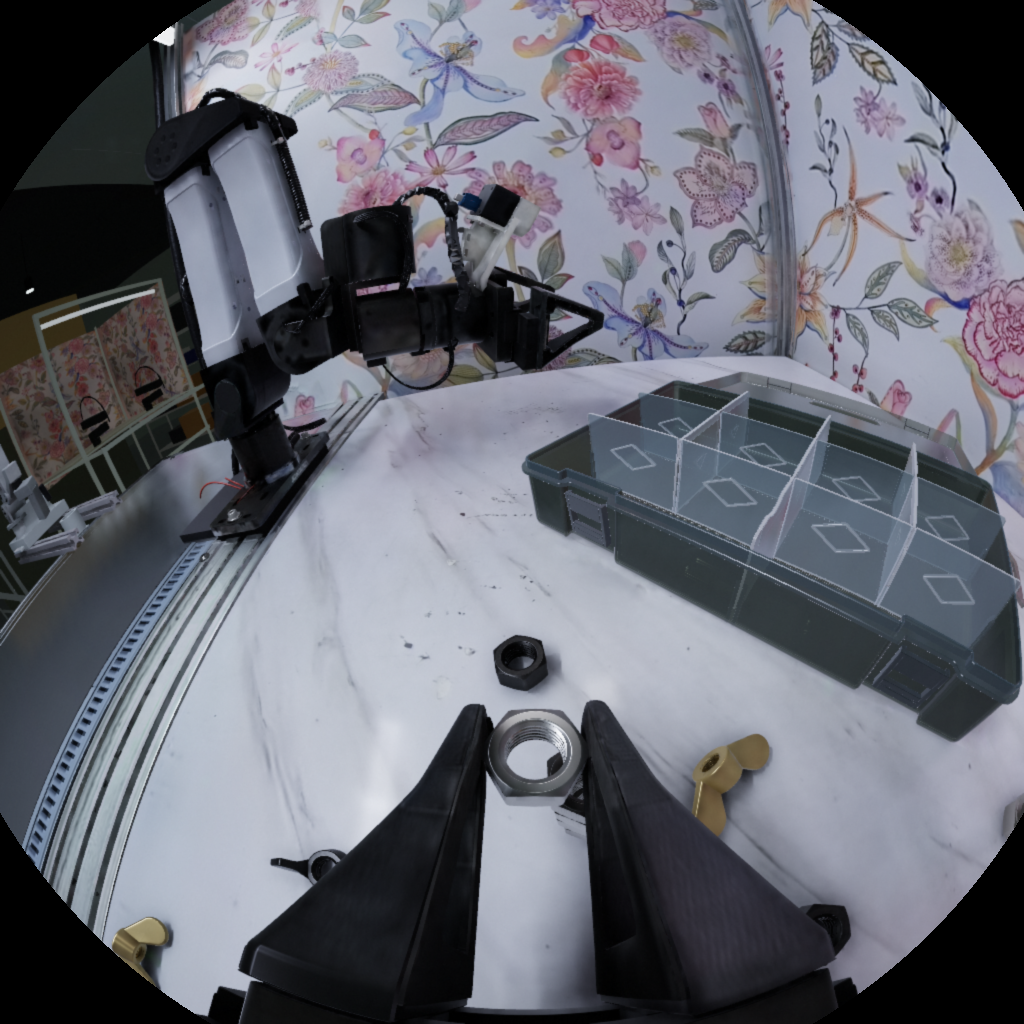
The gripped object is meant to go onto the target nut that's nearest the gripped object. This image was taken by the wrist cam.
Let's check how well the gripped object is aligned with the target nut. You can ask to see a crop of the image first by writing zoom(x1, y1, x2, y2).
zoom(390, 570, 740, 920)
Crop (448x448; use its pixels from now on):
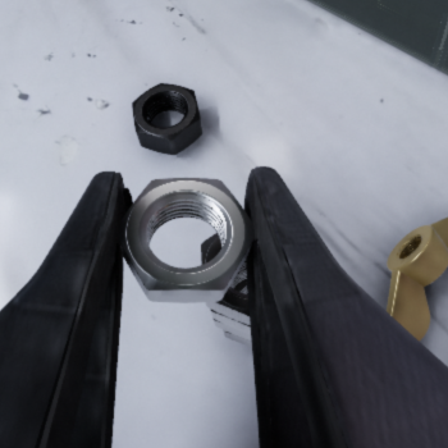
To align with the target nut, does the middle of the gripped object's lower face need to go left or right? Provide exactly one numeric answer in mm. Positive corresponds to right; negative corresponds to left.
13.8
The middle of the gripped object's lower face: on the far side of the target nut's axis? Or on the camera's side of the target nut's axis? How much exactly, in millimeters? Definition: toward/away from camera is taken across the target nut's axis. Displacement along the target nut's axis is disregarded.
Far side, 1.8 mm
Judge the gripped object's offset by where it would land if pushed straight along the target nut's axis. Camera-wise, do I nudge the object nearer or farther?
nearer
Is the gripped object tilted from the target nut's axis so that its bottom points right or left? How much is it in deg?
Left, 7°
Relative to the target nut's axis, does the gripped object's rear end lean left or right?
Right
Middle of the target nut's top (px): (254, 262)
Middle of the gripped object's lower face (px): (185, 250)
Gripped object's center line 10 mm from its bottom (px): (185, 234)
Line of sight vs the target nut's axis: 18°
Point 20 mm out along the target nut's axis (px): (254, 230)
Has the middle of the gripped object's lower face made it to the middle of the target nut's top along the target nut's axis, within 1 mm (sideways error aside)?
No
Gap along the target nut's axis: 10.9 mm
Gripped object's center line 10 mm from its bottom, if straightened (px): (179, 233)
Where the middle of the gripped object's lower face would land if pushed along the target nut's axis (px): (190, 266)
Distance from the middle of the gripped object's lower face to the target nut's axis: 13.9 mm
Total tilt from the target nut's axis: 7°
